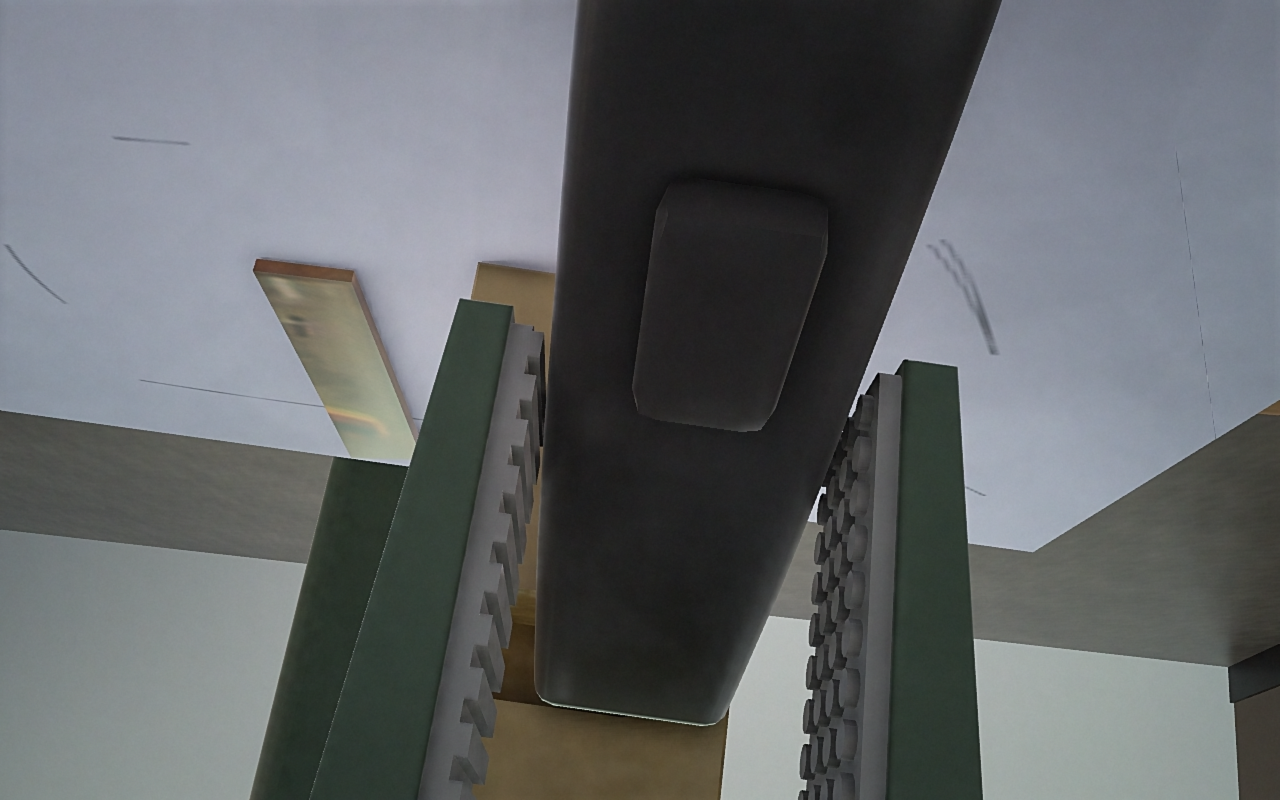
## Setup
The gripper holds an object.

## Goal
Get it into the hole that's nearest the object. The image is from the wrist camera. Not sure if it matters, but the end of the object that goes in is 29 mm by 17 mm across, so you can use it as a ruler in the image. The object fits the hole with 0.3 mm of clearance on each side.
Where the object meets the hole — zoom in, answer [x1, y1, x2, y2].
[240, 130, 910, 800]
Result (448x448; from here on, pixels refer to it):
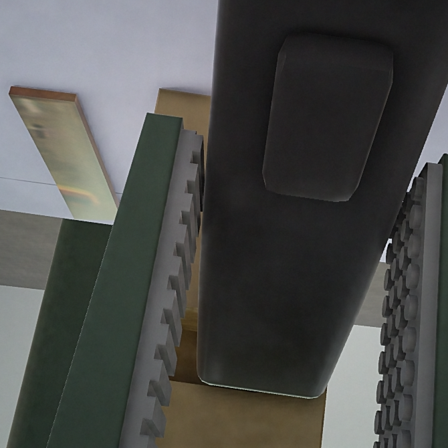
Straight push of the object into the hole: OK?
Not yet. Swing the object's tail end 12.0° down in the image, pivoting on its leading end. Shift the object 12 mm left and 3 mm up in the image. Then push it straight in.
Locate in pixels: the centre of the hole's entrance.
[211, 347]
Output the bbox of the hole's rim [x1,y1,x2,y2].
[142, 301, 278, 394]
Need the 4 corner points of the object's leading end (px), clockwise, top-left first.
[207, 315], [327, 332], [322, 402], [195, 384]
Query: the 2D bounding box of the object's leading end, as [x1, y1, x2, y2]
[195, 315, 327, 402]
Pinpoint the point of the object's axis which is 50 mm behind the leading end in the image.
[285, 255]
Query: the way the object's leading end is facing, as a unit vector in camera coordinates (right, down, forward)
[-0.08, 0.55, 0.83]
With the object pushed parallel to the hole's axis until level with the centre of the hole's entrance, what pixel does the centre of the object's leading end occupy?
[261, 361]
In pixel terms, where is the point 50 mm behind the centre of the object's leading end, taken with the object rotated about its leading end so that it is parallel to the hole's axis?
[283, 313]
